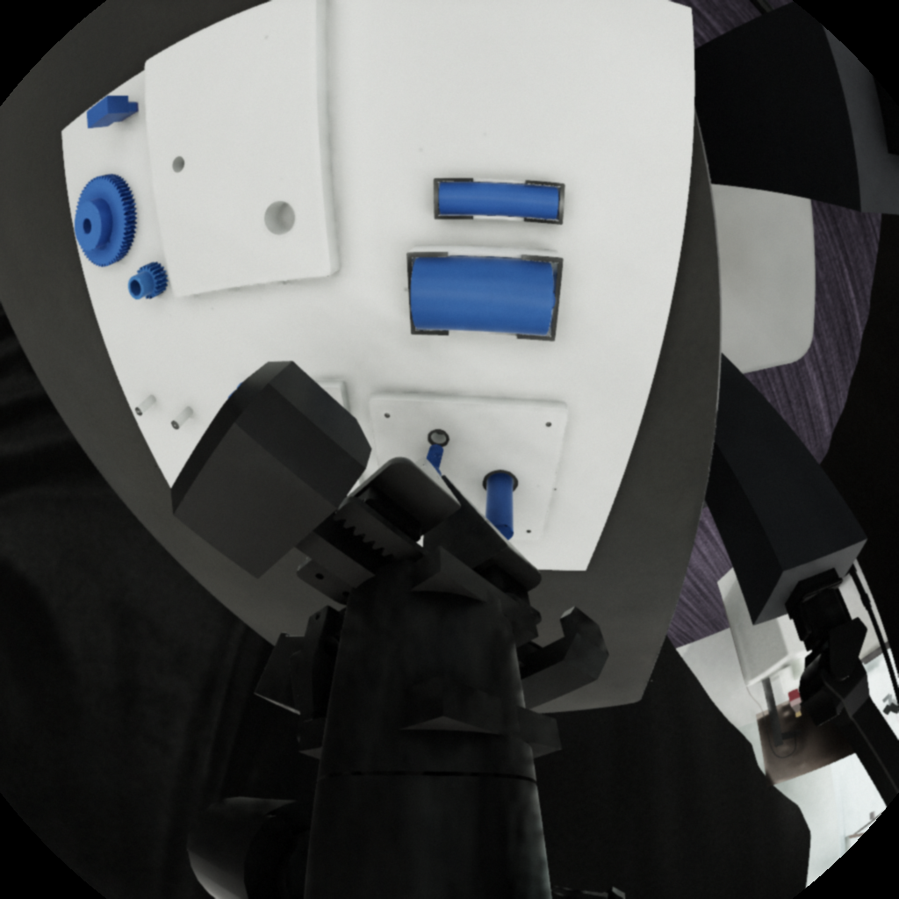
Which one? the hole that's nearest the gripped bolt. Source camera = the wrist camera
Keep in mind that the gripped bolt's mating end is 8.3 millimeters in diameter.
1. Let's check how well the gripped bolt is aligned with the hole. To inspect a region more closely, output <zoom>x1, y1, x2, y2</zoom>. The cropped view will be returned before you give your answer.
<zoom>380, 390, 480, 490</zoom>
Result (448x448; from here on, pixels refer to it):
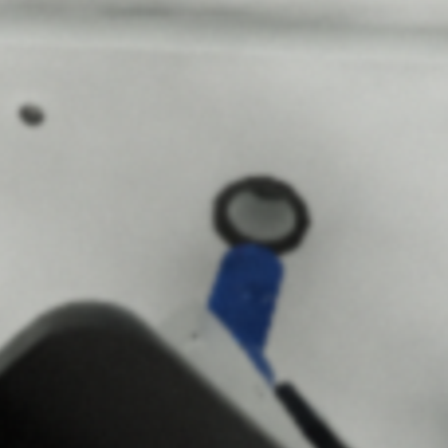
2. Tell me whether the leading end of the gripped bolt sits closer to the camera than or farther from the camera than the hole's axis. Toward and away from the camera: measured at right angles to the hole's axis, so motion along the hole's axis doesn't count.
farther
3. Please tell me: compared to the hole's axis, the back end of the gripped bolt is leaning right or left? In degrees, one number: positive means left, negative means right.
+2
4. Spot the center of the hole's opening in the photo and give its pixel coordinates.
(261, 217)
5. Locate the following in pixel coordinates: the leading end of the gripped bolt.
(252, 268)
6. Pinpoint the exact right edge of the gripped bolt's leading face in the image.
(284, 276)
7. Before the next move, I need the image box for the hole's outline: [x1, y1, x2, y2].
[227, 189, 295, 244]
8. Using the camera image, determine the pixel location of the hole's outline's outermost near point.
(267, 190)
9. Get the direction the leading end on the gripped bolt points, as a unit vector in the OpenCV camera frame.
[0.15, -0.62, 0.77]
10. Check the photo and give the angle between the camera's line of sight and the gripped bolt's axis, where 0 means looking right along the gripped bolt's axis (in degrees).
40
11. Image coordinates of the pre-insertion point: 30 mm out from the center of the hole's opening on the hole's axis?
(224, 372)
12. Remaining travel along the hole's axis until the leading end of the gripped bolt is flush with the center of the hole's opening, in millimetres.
4.5 mm
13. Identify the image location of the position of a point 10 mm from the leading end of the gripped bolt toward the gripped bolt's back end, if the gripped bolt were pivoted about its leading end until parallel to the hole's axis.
(240, 318)
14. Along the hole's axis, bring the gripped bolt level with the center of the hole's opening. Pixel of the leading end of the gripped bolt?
(257, 246)
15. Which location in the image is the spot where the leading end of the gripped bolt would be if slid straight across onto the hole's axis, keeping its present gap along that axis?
(256, 238)
